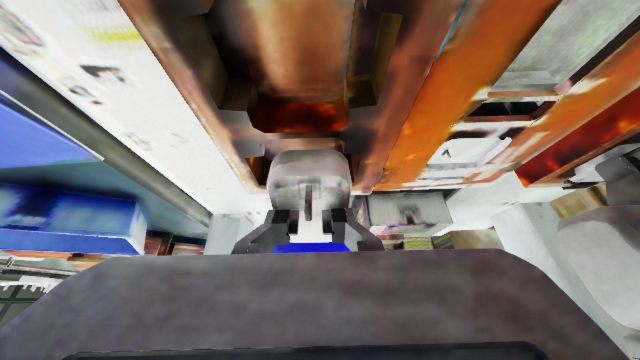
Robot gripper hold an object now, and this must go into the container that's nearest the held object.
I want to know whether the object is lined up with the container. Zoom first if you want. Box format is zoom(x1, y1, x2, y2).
zoom(200, 100, 420, 320)
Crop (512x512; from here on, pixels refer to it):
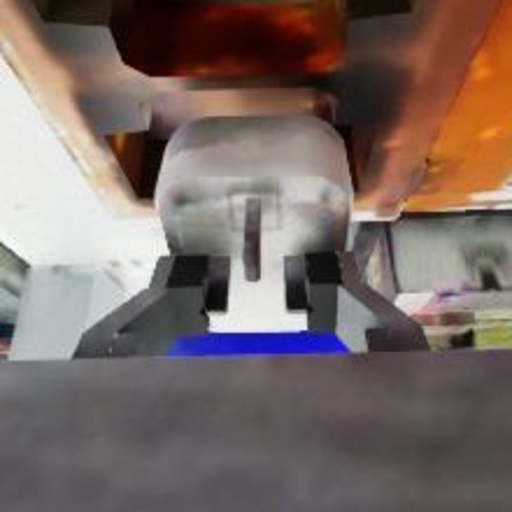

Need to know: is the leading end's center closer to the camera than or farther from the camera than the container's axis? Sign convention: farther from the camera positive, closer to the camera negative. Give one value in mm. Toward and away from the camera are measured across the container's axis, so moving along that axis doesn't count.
-1

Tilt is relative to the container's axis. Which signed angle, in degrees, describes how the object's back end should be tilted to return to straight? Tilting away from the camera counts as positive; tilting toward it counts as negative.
+17°

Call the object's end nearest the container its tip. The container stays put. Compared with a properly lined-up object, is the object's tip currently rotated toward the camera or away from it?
The tip is rotated 17° away from the camera.

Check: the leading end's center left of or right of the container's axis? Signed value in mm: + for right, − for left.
+5

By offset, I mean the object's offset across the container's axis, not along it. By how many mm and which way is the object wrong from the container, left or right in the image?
5 mm right
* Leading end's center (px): [259, 201]
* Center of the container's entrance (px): [245, 166]
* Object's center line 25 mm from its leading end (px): [258, 257]
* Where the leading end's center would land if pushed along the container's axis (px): [259, 165]
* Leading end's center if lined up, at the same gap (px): [245, 202]
